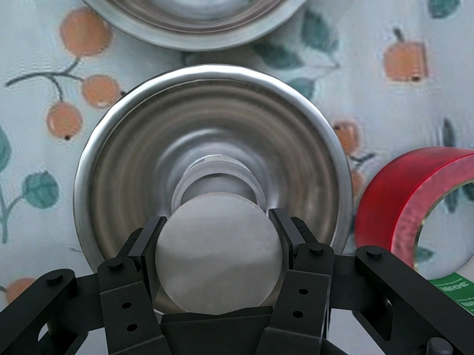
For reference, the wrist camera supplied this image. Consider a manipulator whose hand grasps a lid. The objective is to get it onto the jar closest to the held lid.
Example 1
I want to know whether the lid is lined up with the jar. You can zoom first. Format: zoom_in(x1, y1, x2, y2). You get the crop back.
zoom_in(90, 90, 320, 320)
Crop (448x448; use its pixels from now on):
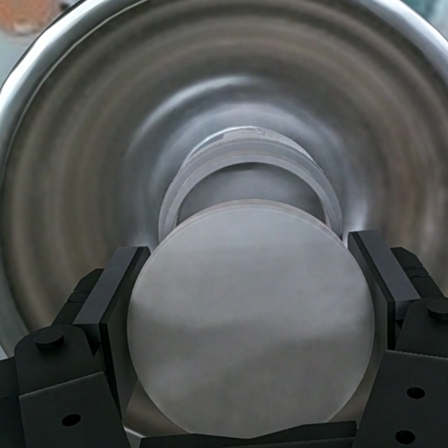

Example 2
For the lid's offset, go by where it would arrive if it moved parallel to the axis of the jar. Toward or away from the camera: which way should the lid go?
Toward the camera

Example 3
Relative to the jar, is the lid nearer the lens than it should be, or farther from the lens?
Farther

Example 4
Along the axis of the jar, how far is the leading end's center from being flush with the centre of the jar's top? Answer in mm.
Unclear from nearly end-on: about 6 to 23 mm. A look from the side would help.

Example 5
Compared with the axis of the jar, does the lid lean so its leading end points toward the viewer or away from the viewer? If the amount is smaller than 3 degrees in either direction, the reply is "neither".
away
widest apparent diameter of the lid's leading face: 229 px
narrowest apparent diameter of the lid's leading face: 224 px

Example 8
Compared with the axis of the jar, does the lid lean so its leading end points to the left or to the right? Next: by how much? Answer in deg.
1 degree right
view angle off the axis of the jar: 14 degrees
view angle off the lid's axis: 15 degrees
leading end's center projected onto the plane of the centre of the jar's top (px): [251, 290]
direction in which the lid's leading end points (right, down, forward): [-0.04, -0.05, 1.00]
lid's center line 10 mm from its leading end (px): [251, 325]
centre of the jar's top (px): [252, 241]
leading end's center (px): [252, 312]
